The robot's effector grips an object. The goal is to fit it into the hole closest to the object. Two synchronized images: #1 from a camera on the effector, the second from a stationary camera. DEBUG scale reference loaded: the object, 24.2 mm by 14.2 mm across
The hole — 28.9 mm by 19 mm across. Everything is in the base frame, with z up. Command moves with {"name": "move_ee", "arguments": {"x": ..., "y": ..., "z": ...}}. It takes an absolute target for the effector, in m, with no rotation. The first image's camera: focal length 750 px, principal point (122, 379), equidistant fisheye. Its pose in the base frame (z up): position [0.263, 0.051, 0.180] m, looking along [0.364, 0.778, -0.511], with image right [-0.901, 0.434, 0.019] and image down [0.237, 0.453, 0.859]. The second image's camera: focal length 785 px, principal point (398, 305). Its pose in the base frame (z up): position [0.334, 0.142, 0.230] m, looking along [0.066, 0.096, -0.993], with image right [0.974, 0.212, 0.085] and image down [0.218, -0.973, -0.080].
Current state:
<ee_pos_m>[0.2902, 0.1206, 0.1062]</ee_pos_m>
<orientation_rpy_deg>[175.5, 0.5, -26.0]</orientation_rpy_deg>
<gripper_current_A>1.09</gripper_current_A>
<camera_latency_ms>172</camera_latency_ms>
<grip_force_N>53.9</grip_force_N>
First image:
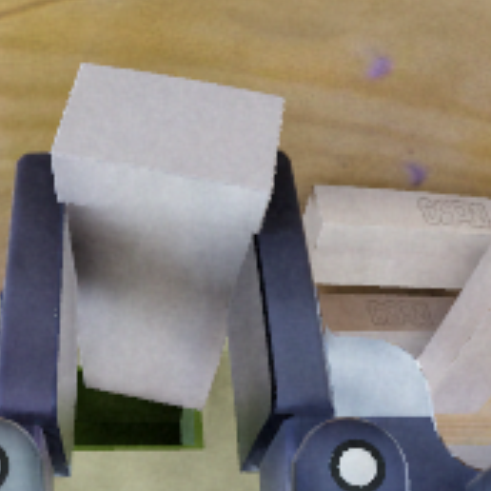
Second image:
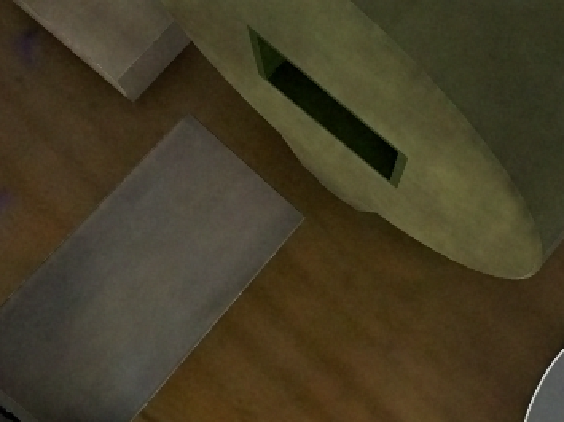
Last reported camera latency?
172 ms
